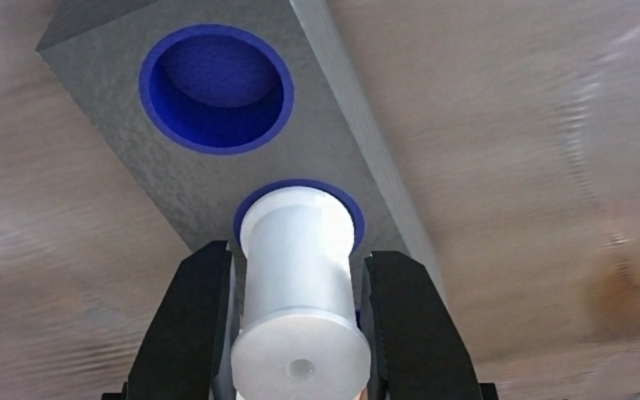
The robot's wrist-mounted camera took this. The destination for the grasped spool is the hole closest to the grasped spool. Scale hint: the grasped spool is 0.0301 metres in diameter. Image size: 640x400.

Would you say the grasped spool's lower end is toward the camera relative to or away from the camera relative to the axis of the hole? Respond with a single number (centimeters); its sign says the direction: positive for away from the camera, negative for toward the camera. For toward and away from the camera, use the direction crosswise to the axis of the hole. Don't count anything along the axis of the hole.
-0.05
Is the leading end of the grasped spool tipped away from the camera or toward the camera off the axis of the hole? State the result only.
away
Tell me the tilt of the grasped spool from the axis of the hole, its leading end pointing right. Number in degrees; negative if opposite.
-1
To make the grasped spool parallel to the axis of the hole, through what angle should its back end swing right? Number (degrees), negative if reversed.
-1
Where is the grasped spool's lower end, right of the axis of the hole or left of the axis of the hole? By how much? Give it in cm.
left, 0.05 cm
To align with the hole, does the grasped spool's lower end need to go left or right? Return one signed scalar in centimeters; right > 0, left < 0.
0.05
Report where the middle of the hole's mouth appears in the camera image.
(299, 229)
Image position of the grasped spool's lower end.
(297, 233)
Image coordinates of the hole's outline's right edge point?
(355, 229)
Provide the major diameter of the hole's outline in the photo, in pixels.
114 px
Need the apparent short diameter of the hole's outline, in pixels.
82 px
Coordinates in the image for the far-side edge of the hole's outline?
(298, 268)
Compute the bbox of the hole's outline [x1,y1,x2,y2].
[241, 185, 355, 268]
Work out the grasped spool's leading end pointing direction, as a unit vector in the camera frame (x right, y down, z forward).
[-0.04, -0.54, 0.84]
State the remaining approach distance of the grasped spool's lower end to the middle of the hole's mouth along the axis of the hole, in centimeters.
0.24 cm
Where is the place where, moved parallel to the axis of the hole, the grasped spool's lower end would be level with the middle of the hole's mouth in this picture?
(297, 227)
